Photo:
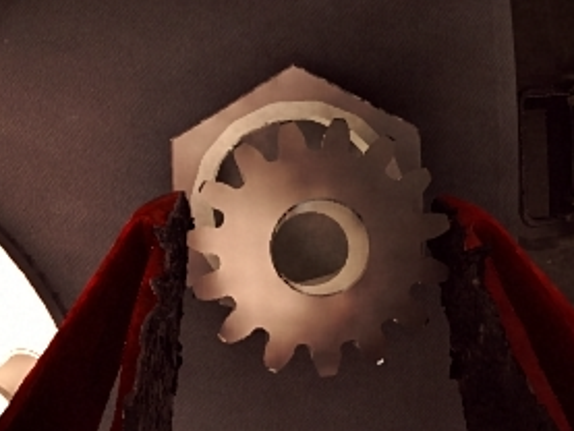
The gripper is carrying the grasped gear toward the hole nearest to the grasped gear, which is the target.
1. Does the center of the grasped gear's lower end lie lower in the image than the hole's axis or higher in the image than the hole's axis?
Lower
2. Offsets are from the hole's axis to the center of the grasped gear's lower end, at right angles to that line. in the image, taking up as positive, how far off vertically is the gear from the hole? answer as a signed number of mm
-6.4 mm
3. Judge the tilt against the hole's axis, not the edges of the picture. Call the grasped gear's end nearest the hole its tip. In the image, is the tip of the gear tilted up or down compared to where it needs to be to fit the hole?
down
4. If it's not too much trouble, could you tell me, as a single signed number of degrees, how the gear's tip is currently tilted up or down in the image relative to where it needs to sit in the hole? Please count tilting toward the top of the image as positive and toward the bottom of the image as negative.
-11°
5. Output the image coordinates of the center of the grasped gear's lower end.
(310, 248)
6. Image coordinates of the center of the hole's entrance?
(300, 207)
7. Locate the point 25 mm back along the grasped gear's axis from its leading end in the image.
(321, 247)
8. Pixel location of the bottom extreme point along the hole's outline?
(300, 296)
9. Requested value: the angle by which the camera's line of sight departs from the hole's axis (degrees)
7°
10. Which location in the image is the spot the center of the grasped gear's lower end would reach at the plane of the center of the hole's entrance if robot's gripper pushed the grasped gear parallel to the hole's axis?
(302, 234)
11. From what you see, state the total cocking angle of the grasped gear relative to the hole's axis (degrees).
11°
